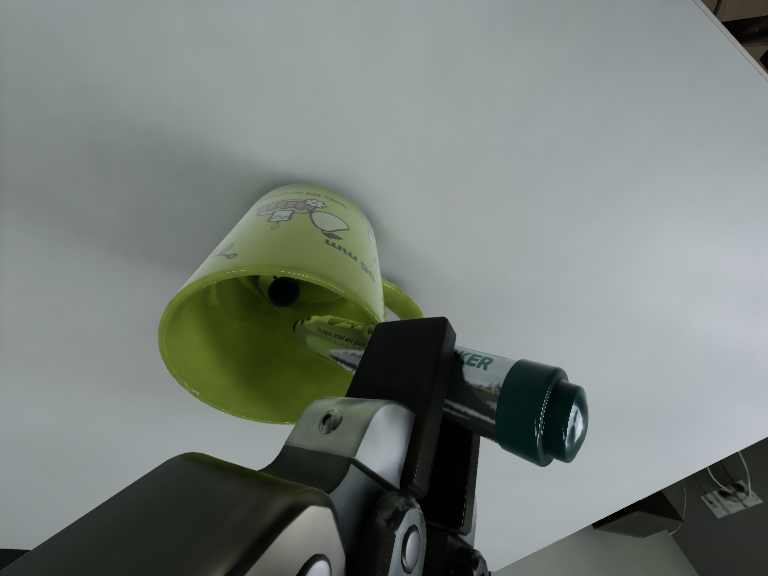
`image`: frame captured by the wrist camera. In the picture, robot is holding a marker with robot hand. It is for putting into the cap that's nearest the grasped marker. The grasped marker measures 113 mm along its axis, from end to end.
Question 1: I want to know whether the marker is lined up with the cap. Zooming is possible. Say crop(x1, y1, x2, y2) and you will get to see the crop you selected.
crop(210, 250, 330, 370)
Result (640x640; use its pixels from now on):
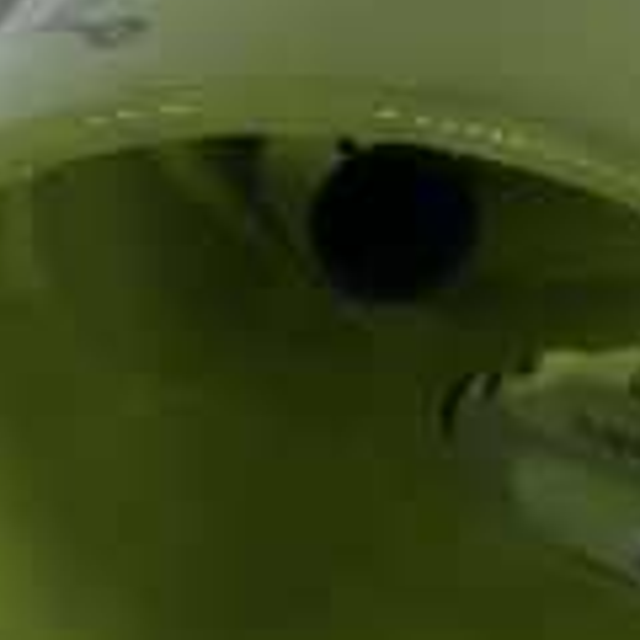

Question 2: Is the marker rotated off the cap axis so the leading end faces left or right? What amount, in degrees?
9° left

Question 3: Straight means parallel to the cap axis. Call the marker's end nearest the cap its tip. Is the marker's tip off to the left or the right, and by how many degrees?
The left, 9°

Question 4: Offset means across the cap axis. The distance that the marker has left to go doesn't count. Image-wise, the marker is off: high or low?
Low

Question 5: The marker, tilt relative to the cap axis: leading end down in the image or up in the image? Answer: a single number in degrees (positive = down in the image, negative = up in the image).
6

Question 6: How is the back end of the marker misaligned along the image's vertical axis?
Tilted up
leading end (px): (459, 406)
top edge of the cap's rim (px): (389, 152)
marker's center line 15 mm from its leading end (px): (549, 437)
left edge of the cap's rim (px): (320, 235)
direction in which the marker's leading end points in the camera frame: [-0.69, -0.08, 0.72]
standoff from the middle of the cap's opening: 35.7 mm
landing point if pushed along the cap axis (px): (346, 299)
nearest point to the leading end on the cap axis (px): (517, 314)
